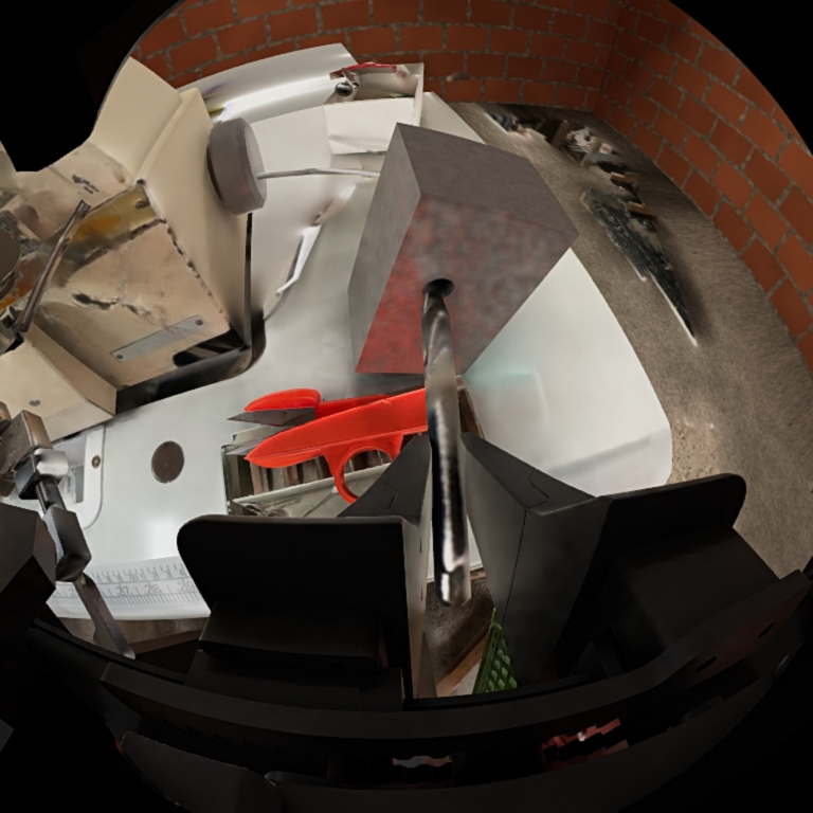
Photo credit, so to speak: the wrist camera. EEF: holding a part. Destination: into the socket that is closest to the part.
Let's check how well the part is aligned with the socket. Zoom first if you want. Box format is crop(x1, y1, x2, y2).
crop(370, 250, 500, 380)
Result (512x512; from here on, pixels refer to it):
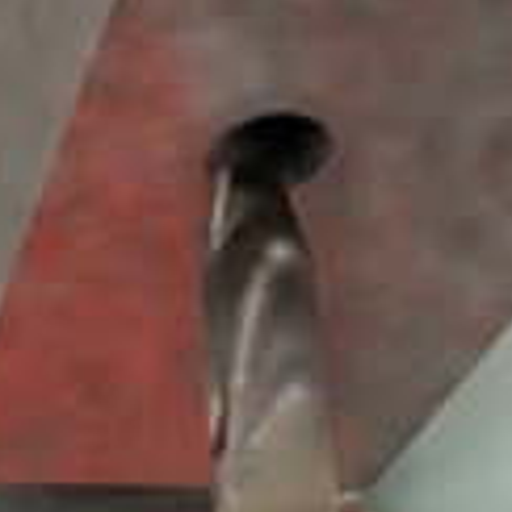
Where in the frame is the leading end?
[248, 179]
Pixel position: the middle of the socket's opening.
[273, 154]
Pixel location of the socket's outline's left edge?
[213, 168]
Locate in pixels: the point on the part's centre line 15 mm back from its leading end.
[260, 316]
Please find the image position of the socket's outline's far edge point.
[281, 190]
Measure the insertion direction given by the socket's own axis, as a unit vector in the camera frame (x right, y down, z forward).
[-0.14, -0.91, 0.39]
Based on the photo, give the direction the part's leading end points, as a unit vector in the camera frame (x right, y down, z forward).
[-0.03, -0.93, 0.36]
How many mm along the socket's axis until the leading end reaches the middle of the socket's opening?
2.3 mm
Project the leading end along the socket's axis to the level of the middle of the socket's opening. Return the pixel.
[243, 160]
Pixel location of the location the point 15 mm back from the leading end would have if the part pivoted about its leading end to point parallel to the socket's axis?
[280, 311]
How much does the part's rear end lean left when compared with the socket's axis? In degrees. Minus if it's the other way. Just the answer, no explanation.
7
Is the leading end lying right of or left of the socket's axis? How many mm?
left, 2.8 mm
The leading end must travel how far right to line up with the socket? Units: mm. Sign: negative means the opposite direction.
2.8
